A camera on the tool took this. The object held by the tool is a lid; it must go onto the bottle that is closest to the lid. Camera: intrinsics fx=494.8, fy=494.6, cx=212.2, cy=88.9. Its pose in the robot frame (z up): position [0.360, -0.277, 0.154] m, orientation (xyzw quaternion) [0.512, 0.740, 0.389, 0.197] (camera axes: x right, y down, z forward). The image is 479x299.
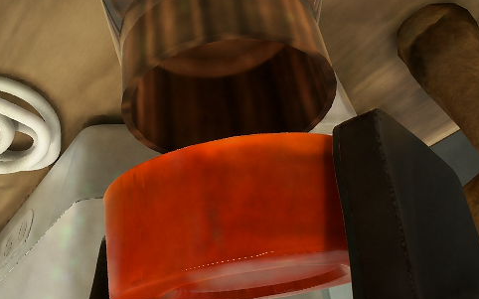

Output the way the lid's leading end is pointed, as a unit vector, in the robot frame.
[-0.13, -0.08, -0.99]

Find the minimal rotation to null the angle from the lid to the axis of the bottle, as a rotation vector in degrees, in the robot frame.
[4, -8, 0]

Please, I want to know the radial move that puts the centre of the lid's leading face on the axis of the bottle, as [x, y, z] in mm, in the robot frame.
[-4.5, -2.3, 0.0]

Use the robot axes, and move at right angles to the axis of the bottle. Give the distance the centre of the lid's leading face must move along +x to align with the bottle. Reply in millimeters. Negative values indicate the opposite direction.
-4.5

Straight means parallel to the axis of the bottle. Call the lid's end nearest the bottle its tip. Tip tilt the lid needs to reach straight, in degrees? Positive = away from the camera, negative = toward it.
+8.7°

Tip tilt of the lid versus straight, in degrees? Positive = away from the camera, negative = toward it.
-8.7°

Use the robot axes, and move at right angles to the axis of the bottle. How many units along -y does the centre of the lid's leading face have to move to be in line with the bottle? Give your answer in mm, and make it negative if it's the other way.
2.3

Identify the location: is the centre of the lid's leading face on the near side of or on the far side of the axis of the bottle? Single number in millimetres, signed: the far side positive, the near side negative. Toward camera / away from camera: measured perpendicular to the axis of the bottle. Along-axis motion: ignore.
5.1

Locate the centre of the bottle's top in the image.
(229, 107)

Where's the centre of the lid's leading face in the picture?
(241, 189)

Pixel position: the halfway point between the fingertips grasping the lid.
(256, 189)

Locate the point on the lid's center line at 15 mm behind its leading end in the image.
(256, 284)

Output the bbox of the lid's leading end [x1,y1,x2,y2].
[103, 131, 376, 226]

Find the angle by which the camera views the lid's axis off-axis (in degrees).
72.2°

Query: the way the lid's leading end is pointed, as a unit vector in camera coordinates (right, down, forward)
[-0.12, -0.86, 0.49]

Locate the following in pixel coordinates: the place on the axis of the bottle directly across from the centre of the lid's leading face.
(240, 174)

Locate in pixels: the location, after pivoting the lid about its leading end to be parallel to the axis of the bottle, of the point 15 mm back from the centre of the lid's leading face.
(255, 281)

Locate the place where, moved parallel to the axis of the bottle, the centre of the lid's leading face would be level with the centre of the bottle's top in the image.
(230, 123)

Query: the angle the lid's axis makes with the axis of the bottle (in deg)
8.7°
